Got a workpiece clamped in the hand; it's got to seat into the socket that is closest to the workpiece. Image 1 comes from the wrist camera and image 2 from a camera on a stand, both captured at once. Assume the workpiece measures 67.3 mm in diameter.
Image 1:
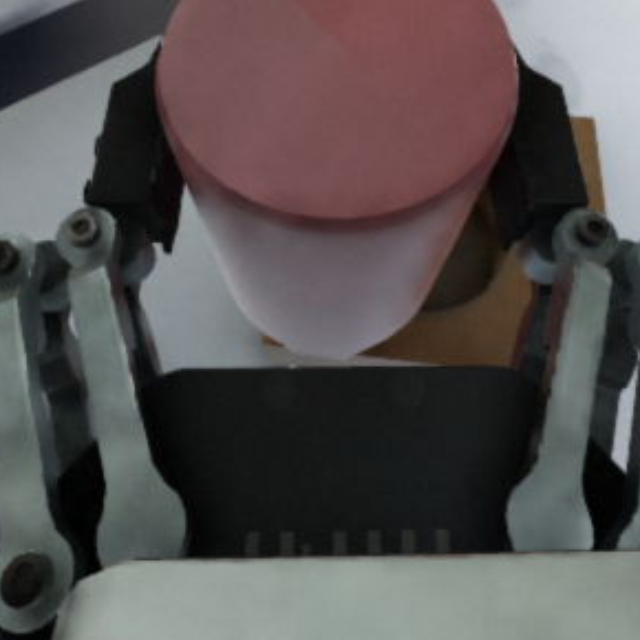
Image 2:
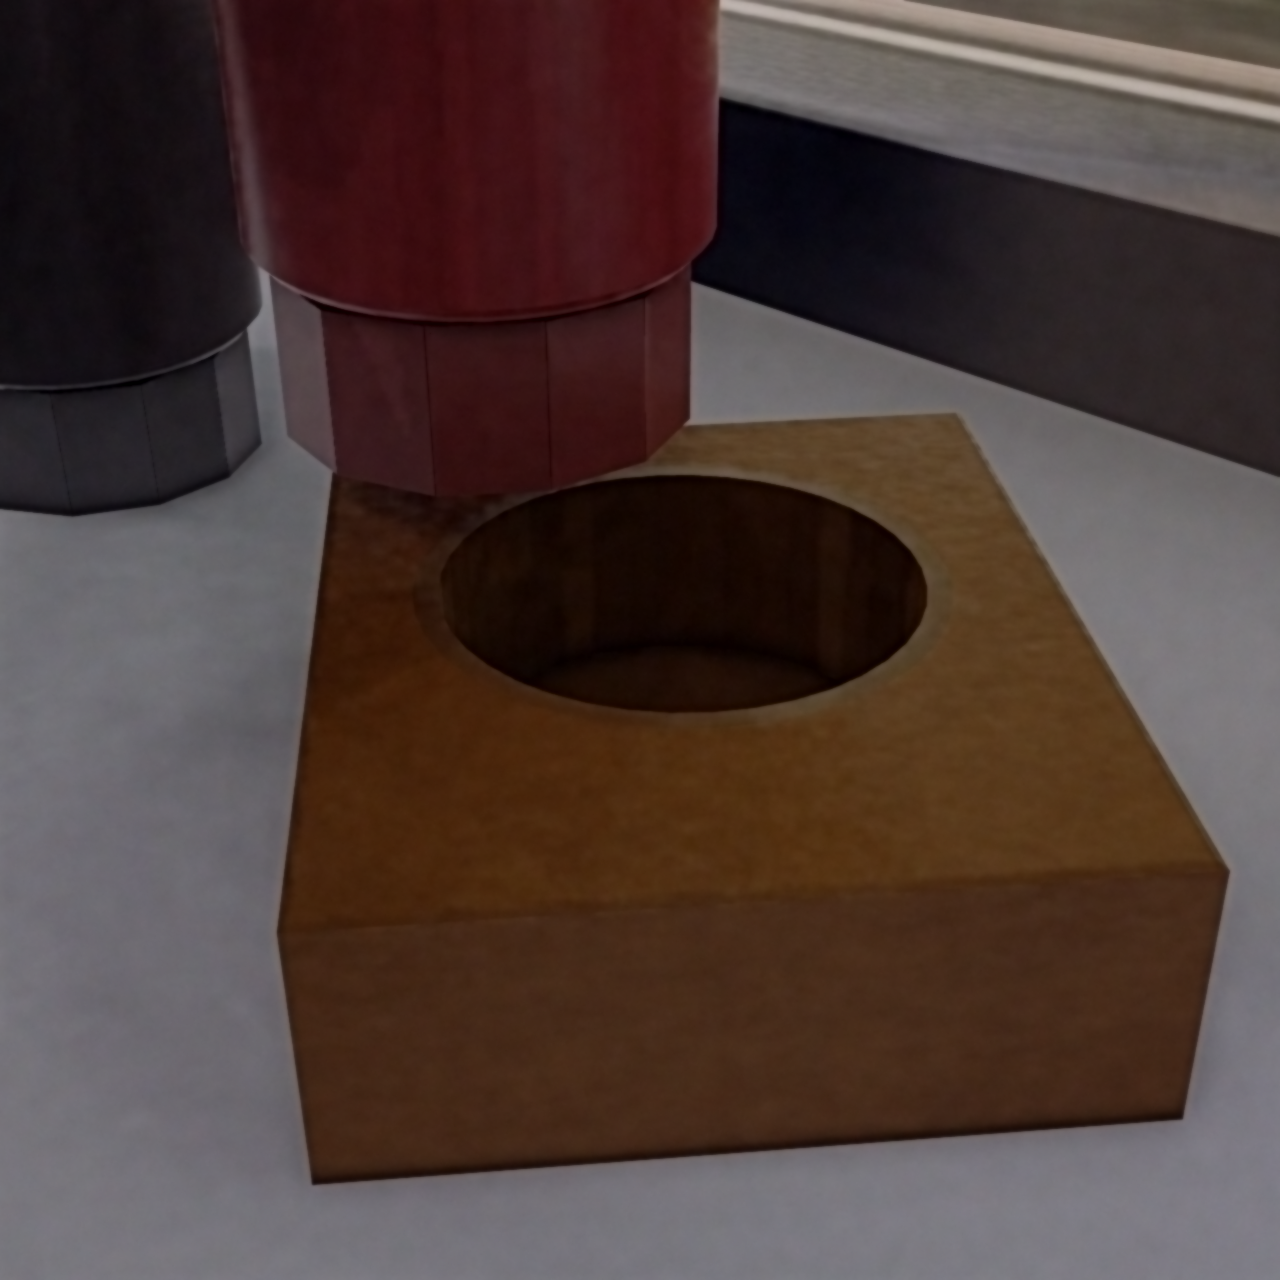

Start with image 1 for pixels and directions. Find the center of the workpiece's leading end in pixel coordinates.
[329, 265]

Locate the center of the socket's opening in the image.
[422, 218]

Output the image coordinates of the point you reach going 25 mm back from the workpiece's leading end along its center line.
[330, 241]

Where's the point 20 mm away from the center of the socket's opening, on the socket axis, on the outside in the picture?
[428, 198]

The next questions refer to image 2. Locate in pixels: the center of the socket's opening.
[681, 580]

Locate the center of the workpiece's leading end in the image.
[489, 405]

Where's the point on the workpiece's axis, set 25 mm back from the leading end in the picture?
[481, 244]

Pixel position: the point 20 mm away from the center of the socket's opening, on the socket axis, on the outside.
[681, 449]

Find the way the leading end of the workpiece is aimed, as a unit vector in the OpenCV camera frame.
[0.01, 0.85, 0.52]

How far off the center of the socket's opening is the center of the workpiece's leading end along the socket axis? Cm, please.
1.36 cm

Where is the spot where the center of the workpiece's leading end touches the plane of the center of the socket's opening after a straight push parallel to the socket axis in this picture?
[493, 487]

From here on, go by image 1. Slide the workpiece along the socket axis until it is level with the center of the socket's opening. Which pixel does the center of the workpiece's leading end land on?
[329, 276]

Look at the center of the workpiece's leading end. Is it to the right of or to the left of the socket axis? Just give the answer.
Left

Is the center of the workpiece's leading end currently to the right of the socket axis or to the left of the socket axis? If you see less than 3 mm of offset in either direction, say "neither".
Left

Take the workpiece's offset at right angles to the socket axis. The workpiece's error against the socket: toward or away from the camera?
Toward

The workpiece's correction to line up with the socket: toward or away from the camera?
Away

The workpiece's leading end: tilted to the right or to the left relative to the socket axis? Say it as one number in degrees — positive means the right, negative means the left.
-0.7

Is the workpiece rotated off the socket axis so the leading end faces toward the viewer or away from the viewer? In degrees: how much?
0.3 deg toward

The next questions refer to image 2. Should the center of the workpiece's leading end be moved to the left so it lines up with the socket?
No

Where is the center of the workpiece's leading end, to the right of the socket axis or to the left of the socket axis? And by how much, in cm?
2.71 cm left
